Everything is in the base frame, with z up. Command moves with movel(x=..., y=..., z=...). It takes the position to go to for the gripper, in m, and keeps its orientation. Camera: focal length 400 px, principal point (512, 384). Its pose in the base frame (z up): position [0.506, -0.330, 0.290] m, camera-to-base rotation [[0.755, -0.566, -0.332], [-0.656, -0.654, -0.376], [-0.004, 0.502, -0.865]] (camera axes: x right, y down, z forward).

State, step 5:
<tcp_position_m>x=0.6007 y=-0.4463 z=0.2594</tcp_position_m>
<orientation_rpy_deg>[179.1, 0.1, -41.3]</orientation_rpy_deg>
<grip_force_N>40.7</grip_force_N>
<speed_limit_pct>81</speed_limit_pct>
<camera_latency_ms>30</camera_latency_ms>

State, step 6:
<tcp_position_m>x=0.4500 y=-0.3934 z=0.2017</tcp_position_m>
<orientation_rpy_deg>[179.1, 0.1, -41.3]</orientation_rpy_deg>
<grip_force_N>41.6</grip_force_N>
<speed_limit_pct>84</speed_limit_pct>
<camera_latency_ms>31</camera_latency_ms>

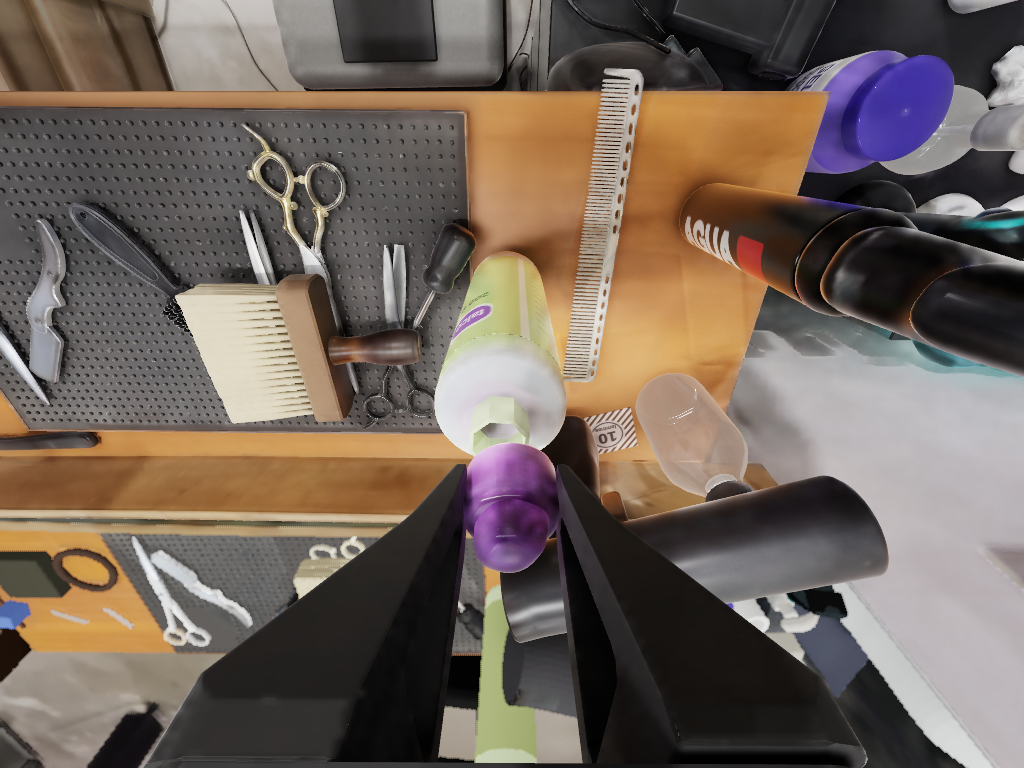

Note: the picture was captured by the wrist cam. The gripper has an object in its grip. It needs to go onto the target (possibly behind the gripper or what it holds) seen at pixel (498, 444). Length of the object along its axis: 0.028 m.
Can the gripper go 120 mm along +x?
movel(x=0.5700, y=-0.3934, z=0.2017)
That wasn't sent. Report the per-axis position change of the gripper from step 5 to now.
x=-0.1507 y=0.0529 z=-0.0577
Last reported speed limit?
84%
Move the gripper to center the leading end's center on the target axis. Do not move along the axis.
movel(x=0.4455, y=-0.3919, z=0.2017)
